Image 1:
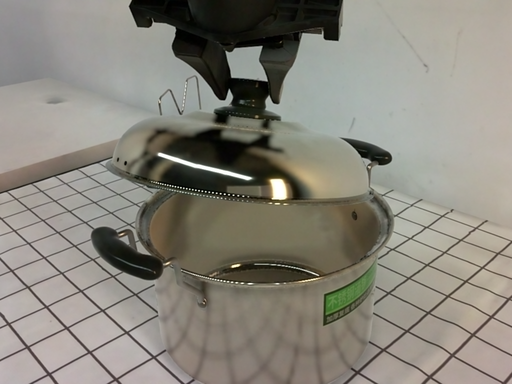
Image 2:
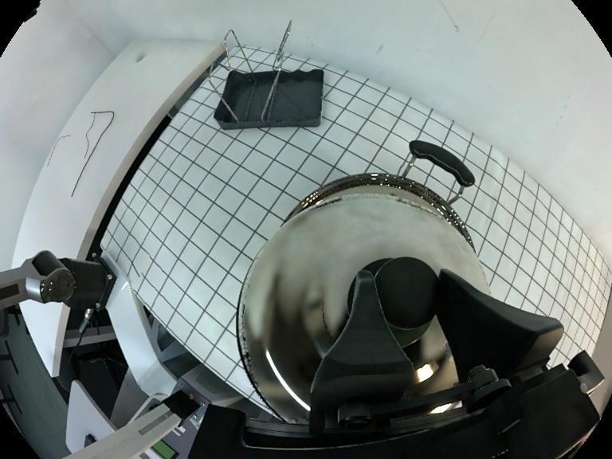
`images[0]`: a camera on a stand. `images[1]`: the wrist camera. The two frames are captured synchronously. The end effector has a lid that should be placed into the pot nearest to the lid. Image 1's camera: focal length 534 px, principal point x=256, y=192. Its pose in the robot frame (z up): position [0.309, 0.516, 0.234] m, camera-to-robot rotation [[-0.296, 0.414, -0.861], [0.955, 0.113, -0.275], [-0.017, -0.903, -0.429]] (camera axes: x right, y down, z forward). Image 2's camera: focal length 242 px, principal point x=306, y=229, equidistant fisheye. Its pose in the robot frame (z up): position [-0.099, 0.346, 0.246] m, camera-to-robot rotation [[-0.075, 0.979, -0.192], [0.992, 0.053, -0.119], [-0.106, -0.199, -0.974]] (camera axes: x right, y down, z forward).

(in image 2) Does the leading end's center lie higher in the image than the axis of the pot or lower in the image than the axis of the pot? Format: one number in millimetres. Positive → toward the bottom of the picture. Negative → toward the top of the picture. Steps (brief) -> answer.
Leading end at x=374, y=315, pot at x=380, y=283
Gap along the axis ≈ 42.0 mm
Pushed straight in, it lands at x=366, y=308
Its miss has a component of 25.1 px toward the bottom of the picture
Scale that way ≈ 1.04 px/mm
Offset = 25.1 / 1.04 = 24.1 mm
Answer: +24.1
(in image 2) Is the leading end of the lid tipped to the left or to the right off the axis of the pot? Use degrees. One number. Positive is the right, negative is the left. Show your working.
Leading end at x=374, y=315
50 mm back along its center line: x=394, y=303
If it were straight, that would be at x=389, y=328
The difference has a component of 5.5 px to the right
At about 1.65 px/mm, that's 5.5 / 1.65 = 3.3 mm
Its tail end leans asin(3.3 / 50) = 4° that way, so its leading end points to the left
Answer: -4
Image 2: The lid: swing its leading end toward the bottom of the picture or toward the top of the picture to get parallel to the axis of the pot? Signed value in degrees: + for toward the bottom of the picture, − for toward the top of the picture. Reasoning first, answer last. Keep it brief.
Leading end at x=374, y=315
50 mm back along its center line: x=394, y=303
If it were straight, that would be at x=389, y=328
The difference has a component of 23.4 px toward the top of the picture
At about 1.67 px/mm, that's 23.4 / 1.67 = 14.0 mm
Its tail end leans asin(14.0 / 50) = 16° that way, so its leading end points toward the bottom of the picture
Answer: -16
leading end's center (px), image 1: x=241, y=176
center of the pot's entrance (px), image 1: x=264, y=209
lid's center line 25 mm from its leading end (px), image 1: x=244, y=146
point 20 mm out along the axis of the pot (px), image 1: x=263, y=189
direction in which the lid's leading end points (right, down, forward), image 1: [-0.11, 0.98, 0.18]
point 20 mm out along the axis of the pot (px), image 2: x=385, y=283
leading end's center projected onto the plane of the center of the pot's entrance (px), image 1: x=242, y=221
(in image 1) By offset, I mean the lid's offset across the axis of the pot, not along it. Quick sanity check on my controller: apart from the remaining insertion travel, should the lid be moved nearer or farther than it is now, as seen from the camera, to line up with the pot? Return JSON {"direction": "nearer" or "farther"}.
{"direction": "farther"}
